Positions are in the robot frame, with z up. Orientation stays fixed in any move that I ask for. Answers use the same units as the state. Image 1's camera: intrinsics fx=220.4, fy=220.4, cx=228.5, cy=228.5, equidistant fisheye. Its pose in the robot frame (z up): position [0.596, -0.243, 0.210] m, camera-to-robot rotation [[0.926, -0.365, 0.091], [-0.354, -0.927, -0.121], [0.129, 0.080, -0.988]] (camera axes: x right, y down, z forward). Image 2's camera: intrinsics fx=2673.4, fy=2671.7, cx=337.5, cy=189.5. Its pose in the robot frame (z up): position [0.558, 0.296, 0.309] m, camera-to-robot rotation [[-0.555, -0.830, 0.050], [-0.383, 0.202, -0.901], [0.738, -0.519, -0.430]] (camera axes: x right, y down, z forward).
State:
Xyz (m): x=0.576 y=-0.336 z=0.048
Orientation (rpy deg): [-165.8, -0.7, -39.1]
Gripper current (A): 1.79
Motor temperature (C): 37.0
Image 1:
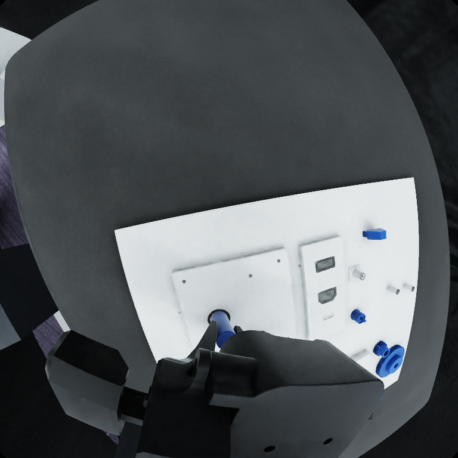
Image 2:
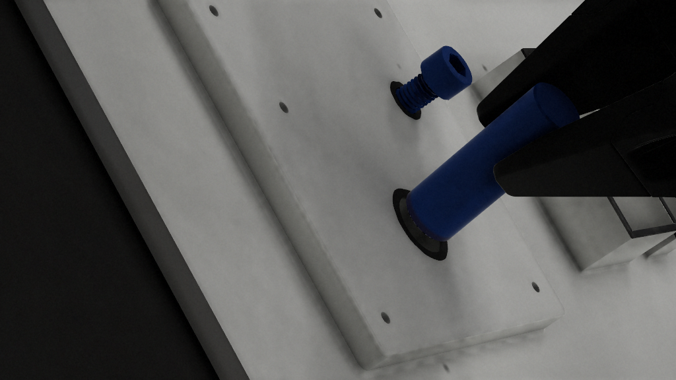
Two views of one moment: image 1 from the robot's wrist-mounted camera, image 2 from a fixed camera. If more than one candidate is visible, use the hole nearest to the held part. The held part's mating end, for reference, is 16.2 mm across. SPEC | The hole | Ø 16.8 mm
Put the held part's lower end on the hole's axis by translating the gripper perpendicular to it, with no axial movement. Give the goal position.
x=0.575 y=-0.338 z=0.048
